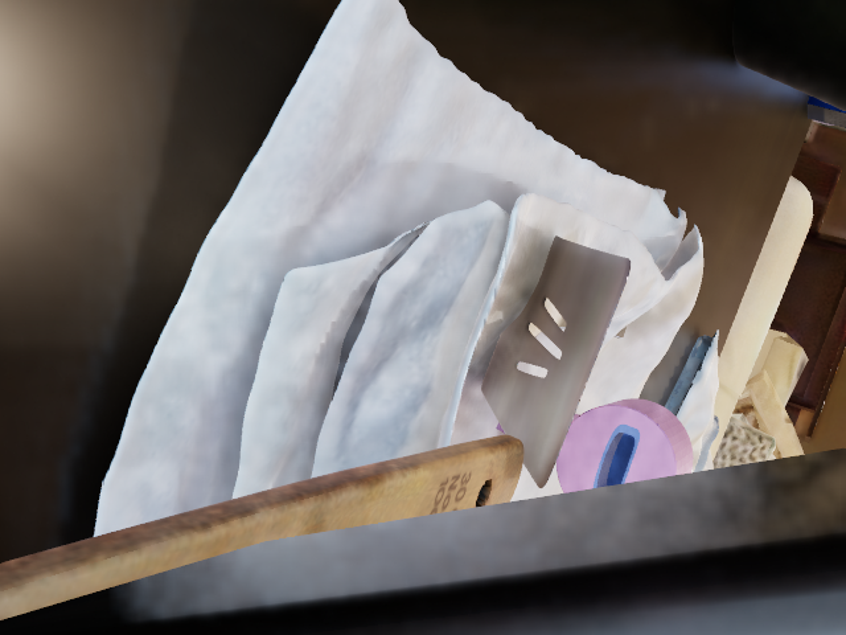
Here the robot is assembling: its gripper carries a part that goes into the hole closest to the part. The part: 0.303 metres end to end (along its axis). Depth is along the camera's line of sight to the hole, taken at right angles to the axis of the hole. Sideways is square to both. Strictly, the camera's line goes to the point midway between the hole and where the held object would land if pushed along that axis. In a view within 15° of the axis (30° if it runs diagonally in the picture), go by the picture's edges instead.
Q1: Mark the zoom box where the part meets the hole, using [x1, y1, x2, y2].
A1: [330, 245, 720, 635]
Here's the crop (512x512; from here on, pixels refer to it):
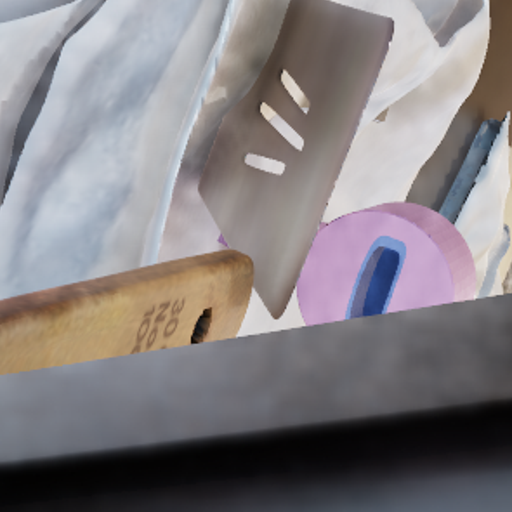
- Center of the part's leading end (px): (229, 305)
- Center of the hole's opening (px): (372, 290)
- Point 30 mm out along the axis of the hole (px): (340, 307)
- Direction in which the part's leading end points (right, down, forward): [0.44, 0.01, 0.90]
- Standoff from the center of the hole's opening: 102.6 mm
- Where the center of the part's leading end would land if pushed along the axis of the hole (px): (371, 248)
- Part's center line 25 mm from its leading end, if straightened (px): (176, 327)
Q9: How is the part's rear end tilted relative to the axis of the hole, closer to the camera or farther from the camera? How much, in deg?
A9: 1 degree farther
